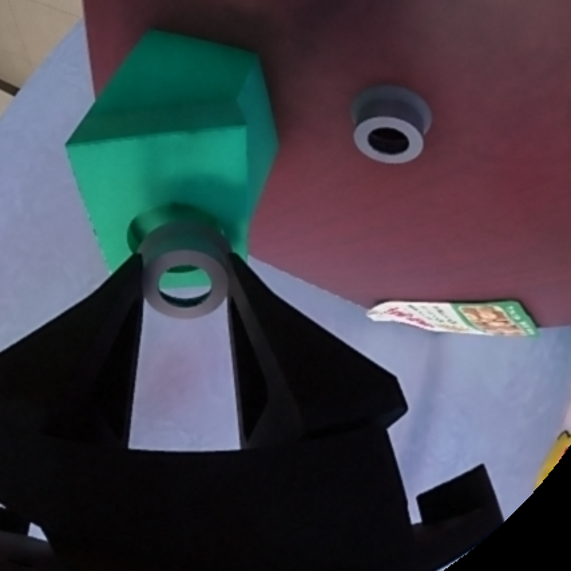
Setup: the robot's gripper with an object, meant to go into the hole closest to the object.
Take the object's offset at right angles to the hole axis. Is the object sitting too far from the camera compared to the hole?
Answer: Yes

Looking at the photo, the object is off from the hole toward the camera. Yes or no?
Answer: No

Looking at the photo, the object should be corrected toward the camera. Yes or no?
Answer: Yes

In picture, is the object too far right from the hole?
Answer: Yes

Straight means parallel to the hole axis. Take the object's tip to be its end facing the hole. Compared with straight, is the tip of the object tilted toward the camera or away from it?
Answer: The tip is tilted 15.0° away from the camera.

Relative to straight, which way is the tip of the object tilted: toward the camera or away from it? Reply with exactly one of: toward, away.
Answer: away

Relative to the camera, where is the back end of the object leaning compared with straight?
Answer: Toward the camera
